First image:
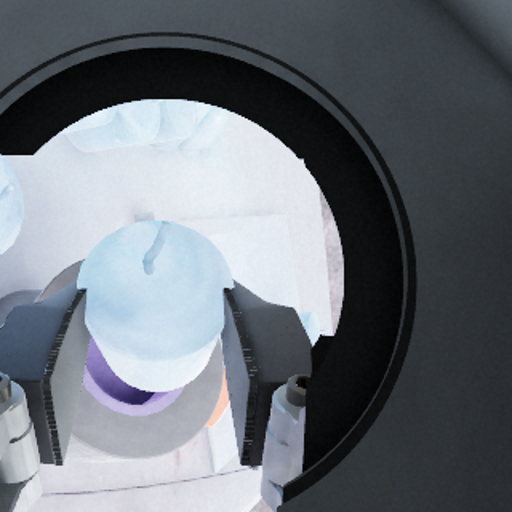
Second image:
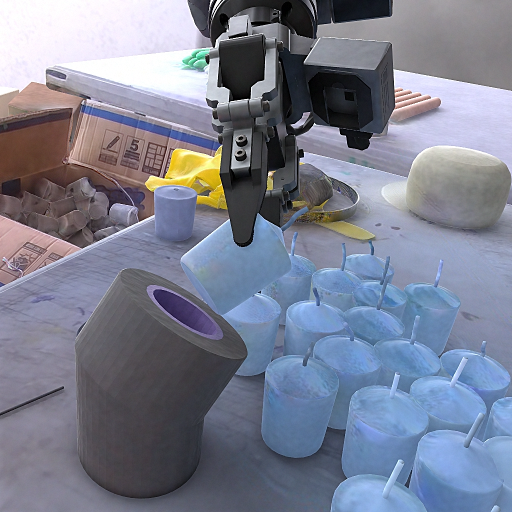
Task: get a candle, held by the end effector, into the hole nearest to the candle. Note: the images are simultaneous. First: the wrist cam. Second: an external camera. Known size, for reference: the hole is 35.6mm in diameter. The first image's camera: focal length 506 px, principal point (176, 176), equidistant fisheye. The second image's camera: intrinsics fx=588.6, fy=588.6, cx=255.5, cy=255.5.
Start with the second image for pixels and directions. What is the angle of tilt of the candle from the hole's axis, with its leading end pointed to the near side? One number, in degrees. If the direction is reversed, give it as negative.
21

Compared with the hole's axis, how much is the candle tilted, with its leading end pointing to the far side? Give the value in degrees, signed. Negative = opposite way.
-21

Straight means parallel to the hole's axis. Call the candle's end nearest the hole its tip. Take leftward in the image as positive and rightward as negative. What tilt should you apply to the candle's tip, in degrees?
-20°

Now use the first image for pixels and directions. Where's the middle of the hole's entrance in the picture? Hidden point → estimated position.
(134, 352)

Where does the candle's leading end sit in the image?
(157, 341)

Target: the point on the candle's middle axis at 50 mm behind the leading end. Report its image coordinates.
(154, 265)

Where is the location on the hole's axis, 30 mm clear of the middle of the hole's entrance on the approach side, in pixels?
(178, 327)

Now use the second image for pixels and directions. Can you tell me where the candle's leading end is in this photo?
(199, 288)

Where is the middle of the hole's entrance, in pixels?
(185, 311)

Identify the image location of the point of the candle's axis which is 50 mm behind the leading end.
(282, 227)

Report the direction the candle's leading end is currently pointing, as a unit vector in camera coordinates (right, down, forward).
[-0.79, 0.57, -0.23]

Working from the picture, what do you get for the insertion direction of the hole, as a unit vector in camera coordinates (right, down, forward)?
[-0.56, 0.81, 0.13]

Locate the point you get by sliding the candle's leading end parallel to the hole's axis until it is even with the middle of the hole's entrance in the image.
(183, 311)

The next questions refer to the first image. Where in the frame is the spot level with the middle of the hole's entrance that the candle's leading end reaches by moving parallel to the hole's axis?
(138, 351)
